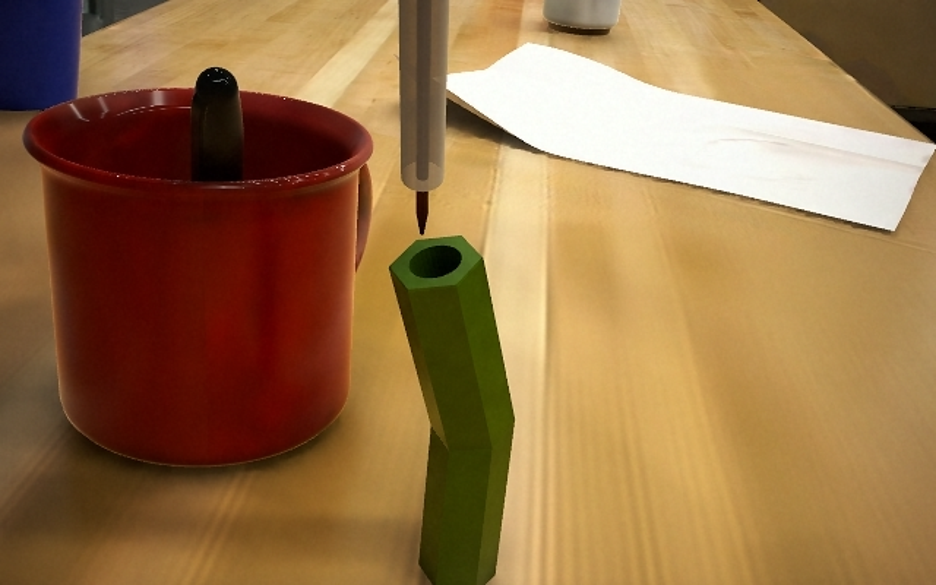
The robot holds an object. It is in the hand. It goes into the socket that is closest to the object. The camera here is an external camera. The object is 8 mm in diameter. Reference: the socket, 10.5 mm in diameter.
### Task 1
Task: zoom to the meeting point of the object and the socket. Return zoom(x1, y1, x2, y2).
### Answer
zoom(320, 80, 570, 330)
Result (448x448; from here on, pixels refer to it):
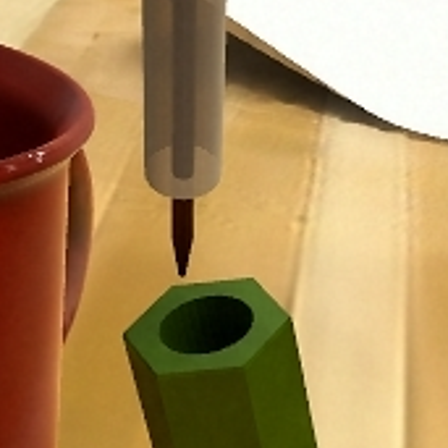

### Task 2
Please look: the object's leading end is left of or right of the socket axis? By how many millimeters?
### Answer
left, 1.3 mm

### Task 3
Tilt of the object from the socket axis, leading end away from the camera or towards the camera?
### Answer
away

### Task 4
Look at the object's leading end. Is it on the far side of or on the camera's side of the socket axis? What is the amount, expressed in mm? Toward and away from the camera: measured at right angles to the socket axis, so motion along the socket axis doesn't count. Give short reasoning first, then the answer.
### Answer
Leading end at (182,274), socket at (206,324)
Gap along the axis ≈ 3.0 mm
Pushed straight in, it lands at (187,296)
Its miss has a component of 32.0 px away from the camera
Scale that way ≈ 5.21 px/mm
Offset = 32.0 / 5.21 = 6.1 mm
Final answer: far side, 6.1 mm

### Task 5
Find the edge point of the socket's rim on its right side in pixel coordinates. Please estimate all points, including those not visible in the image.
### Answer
(253,313)

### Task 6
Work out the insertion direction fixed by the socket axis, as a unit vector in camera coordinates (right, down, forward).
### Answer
[0.17, 0.78, 0.61]

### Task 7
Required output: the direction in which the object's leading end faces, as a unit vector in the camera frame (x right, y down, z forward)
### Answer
[-0.04, 0.62, 0.78]

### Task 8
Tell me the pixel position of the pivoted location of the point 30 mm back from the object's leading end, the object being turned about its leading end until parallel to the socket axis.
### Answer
(124,32)

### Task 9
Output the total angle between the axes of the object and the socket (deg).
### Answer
18°

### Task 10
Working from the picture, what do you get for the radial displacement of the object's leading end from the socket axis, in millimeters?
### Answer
6.3 mm
